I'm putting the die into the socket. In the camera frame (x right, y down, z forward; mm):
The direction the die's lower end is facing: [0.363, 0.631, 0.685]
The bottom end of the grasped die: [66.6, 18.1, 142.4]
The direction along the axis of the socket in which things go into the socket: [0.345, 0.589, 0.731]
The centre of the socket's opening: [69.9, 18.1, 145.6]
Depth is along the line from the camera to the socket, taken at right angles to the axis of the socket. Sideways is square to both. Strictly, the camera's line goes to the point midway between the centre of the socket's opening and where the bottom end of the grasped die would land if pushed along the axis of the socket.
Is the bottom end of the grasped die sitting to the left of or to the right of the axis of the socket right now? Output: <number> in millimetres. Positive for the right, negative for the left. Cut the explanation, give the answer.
-1.6
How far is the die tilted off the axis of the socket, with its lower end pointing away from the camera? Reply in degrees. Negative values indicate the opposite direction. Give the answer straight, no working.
-3
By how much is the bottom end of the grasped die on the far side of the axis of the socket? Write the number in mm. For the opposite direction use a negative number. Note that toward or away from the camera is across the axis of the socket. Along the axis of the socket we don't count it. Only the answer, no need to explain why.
-2.6
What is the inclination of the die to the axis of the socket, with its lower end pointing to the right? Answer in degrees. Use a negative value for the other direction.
2
